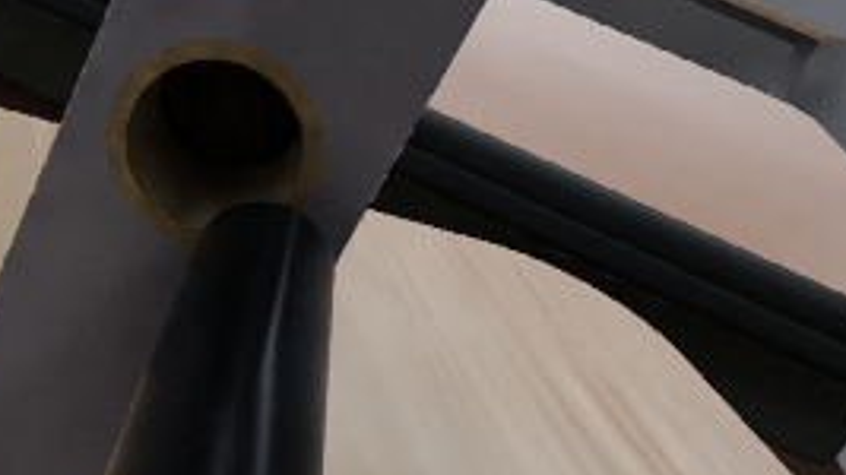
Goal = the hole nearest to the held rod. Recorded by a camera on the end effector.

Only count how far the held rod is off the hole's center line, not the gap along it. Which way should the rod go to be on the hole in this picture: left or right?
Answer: left
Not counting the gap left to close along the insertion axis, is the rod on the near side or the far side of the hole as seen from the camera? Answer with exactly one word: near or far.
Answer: far
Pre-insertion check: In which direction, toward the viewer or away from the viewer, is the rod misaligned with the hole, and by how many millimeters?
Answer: Away from the viewer, 7 mm
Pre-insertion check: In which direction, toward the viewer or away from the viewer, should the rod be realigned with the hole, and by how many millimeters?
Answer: Toward the viewer, 7 mm
